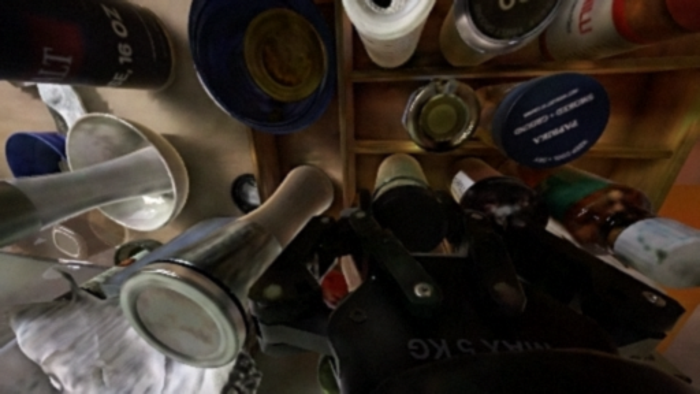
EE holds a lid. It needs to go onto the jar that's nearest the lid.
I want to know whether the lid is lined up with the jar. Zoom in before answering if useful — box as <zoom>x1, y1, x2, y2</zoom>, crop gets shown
<zoom>320, 140, 460, 280</zoom>
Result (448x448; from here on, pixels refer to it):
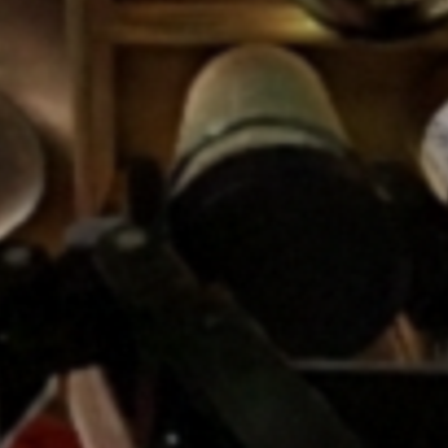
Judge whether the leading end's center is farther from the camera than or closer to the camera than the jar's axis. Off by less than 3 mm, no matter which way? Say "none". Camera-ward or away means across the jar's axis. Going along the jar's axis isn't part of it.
none
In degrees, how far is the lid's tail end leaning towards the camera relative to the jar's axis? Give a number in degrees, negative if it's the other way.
-7
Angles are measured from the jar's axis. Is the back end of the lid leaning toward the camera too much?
No
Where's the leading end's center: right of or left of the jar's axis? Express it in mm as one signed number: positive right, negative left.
1
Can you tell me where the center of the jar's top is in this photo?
(267, 233)
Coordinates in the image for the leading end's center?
(272, 251)
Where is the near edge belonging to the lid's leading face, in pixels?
(263, 144)
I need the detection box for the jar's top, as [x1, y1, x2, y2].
[168, 140, 372, 319]
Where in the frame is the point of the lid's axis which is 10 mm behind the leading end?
(282, 279)
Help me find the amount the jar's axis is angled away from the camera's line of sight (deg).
25
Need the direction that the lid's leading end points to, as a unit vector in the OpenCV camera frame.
[0.01, -0.46, 0.89]
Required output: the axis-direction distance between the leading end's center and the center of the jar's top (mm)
8
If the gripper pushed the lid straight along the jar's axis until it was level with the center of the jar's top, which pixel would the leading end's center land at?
(270, 235)
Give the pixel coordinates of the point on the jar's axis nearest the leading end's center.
(269, 250)
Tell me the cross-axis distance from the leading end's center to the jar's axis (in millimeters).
1
